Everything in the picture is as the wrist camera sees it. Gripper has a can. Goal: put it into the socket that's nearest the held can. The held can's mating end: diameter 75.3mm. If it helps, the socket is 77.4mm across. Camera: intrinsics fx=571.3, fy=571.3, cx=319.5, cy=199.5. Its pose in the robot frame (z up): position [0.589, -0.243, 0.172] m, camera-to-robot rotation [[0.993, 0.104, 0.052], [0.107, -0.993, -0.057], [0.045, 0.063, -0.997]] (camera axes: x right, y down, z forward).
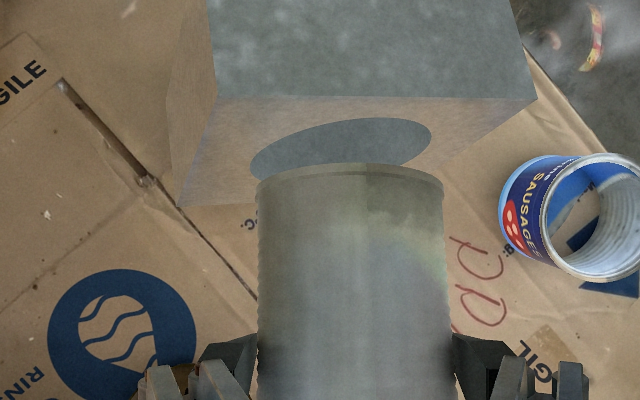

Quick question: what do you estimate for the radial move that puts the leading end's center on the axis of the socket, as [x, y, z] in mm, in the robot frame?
[0.8, -2.3, -6.7]

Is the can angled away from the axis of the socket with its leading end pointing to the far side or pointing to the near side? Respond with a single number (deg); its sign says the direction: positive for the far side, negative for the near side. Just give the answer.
1.2

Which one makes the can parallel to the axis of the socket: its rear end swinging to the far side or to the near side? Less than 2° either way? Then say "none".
none

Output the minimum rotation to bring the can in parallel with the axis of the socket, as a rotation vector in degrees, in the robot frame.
[0, 3, 9]

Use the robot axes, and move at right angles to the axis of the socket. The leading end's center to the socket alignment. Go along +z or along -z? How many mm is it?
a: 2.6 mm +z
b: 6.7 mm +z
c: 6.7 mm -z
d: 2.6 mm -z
c

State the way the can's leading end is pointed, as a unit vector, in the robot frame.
[-0.09, 0.94, -0.34]

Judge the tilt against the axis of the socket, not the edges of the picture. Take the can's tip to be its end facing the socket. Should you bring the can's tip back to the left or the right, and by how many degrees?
The left, 9.2°

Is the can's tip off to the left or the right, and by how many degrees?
The right, 9.2°

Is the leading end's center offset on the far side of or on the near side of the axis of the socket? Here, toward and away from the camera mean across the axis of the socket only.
near side

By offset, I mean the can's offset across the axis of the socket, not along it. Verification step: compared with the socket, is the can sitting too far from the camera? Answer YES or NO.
NO
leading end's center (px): (348, 193)
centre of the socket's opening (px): (340, 156)
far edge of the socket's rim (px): (345, 182)
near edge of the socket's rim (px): (333, 121)
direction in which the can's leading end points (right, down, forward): [0.00, -0.96, 0.28]
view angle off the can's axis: 73.1°
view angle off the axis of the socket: 70.4°
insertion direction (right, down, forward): [-0.16, -0.95, 0.27]

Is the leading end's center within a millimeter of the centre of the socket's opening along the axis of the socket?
no
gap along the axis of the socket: 18.7 mm
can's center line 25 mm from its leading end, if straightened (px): (359, 253)
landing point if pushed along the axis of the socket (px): (340, 150)
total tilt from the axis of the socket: 9.3°
